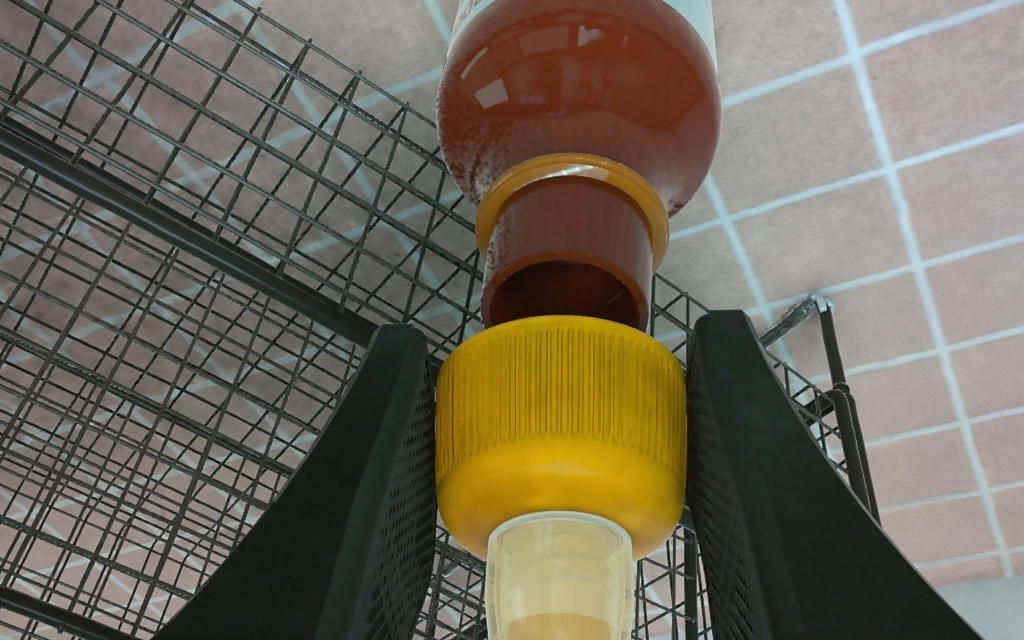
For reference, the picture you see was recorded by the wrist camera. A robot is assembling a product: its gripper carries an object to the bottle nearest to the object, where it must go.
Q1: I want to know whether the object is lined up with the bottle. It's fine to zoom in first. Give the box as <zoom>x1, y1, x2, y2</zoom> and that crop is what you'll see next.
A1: <zoom>330, 40, 930, 640</zoom>
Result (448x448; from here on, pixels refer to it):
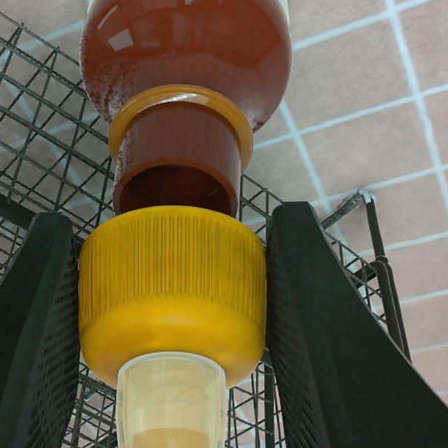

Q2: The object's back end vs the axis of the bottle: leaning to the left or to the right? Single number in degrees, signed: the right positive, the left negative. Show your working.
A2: Leading end at [172, 259]
30 mm back along its center line: [173, 425]
If it were straight, that would be at [160, 410]
The difference has a component of 13.6 px to the right
At about 6.69 px/mm, that's 13.6 / 6.69 = 2.0 mm
Its back end leans asin(2.0 / 30) = 4° that way, so its leading end points to the left
Final answer: +4

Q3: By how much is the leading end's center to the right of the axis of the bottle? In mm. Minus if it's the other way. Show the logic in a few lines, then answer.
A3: Leading end at [172, 259], bottle at [174, 206]
Gap along the axis ≈ 15.5 mm
Pushed straight on, it lands at [176, 199]
Its miss has a component of 1.5 px to the right
Scale that way ≈ 5.25 px/mm
Offset = 1.5 / 5.25 = 0.3 mm
Final answer: +0.3

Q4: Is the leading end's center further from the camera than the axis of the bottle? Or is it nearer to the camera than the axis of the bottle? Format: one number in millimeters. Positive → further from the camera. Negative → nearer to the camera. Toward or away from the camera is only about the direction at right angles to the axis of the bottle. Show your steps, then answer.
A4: Leading end at [172, 259], bottle at [174, 206]
Gap along the axis ≈ 15.5 mm
Pushed straight on, it lands at [176, 199]
Its miss has a component of 7.6 px nearer to the camera
Scale that way ≈ 3.79 px/mm
Offset = 7.6 / 3.79 = 2.0 mm
Final answer: -2.0

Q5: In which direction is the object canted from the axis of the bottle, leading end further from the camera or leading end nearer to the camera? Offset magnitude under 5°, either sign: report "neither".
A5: nearer

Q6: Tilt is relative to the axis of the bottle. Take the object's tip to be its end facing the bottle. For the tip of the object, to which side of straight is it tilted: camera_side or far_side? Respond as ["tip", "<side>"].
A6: ["tip", "camera_side"]

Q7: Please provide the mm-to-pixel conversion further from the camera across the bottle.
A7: 3.8

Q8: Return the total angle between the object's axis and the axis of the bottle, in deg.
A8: 9°
